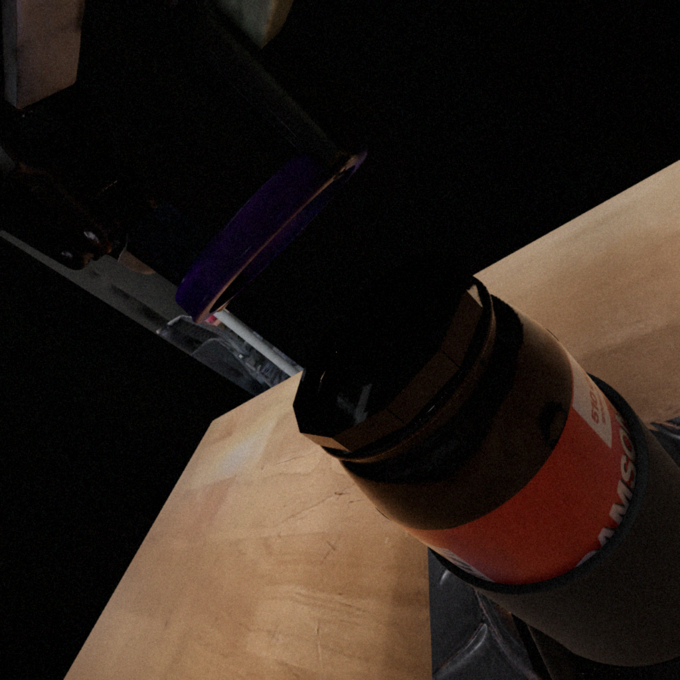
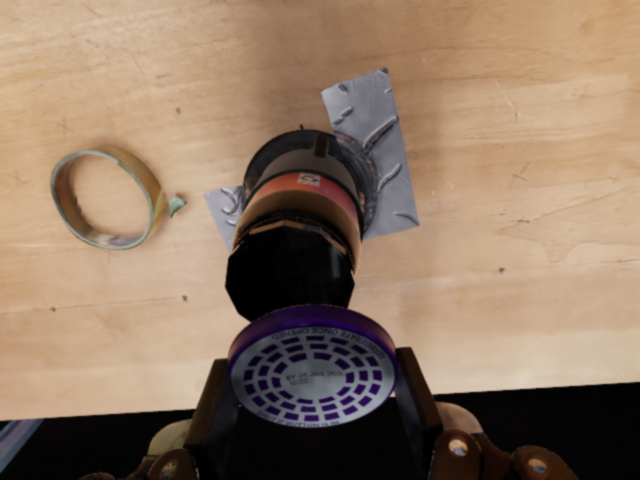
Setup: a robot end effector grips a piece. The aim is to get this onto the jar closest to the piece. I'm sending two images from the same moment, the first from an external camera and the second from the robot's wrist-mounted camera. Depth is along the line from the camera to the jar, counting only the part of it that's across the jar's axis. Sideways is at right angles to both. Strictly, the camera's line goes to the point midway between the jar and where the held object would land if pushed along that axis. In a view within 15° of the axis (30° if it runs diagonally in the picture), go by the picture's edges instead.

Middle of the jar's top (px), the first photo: (367, 337)
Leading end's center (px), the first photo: (282, 242)
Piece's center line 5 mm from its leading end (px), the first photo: (269, 228)
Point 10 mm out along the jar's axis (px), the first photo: (341, 313)
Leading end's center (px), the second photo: (312, 364)
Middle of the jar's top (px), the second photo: (289, 286)
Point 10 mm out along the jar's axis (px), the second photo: (286, 298)
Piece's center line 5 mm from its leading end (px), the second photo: (313, 375)
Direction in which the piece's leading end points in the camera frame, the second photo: [-0.03, -0.56, 0.83]
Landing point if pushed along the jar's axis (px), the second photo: (316, 316)
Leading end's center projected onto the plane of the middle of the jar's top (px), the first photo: (356, 309)

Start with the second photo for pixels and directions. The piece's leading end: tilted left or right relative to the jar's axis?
Left

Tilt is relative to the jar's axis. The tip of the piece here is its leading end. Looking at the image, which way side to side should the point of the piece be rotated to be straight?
Right

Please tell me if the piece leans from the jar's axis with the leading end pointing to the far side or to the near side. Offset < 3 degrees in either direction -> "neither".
Near side

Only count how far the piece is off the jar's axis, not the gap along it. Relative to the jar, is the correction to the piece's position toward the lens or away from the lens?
Toward the lens

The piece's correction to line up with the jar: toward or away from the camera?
Toward
